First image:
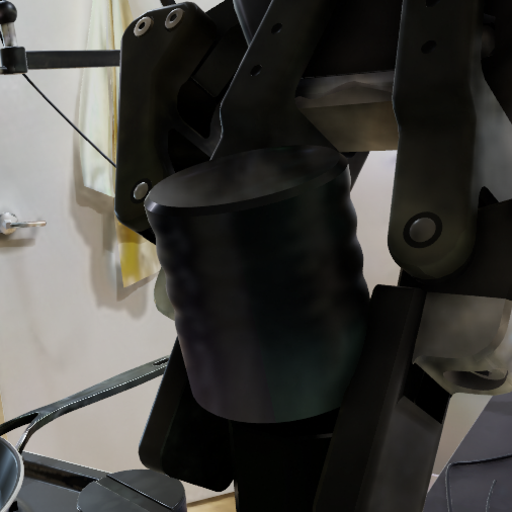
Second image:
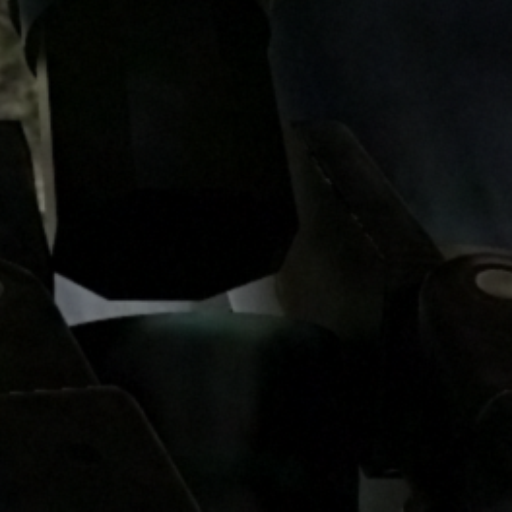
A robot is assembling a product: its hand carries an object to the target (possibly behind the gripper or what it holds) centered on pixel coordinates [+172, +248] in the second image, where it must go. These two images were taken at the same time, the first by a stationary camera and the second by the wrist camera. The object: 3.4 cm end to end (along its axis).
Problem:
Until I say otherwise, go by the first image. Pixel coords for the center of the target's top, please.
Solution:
[299, 409]

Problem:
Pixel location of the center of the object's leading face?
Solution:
[282, 370]

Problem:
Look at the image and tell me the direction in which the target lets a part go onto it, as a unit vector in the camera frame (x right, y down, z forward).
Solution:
[0.11, 0.98, 0.20]

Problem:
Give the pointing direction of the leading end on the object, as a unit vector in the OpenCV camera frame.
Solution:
[0.24, 0.92, 0.32]

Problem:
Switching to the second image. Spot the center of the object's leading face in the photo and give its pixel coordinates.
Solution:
[180, 349]

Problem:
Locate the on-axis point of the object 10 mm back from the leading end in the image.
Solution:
[189, 455]

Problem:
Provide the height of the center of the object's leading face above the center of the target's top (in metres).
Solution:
0.0087 m

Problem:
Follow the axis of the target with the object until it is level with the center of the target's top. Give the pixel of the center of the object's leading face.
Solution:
[170, 269]

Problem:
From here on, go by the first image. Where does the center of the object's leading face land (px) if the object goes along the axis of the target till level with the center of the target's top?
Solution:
[286, 419]

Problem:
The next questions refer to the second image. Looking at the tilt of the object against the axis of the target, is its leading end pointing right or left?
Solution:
right

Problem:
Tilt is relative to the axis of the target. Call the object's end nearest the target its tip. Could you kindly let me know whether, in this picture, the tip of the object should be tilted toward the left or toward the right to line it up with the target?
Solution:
The tip should be tilted toward the left.

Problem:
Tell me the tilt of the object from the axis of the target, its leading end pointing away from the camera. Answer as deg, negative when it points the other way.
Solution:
-10.9

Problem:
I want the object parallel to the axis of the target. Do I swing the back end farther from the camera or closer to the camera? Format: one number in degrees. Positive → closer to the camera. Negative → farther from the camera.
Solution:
+10.9

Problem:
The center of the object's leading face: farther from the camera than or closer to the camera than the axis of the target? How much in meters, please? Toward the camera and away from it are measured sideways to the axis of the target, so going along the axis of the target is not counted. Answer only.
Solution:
farther, 0.0046 m

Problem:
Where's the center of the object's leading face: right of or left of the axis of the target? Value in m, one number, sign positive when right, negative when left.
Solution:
-0.0004

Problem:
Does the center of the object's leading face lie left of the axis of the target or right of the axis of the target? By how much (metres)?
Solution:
left, 0.0004 m
